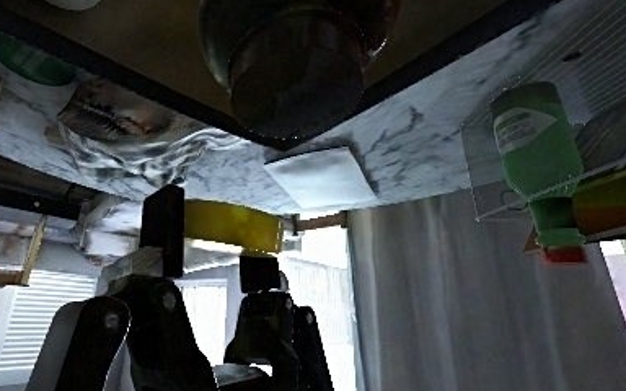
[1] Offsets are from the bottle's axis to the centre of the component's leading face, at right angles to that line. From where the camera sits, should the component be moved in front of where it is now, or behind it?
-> in front
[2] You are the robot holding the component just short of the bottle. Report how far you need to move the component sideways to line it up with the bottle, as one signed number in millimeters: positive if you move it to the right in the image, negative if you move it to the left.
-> +29 mm
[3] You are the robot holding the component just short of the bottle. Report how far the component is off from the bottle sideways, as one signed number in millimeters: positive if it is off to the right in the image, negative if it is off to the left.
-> -29 mm
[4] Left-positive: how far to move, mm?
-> -29 mm
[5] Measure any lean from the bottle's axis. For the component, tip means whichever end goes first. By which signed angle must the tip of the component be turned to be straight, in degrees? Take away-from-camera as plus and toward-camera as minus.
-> +5°
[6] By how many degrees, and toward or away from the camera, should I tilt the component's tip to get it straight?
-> 5 degrees, away from the camera.
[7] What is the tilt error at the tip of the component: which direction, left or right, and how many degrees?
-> Right, 7°
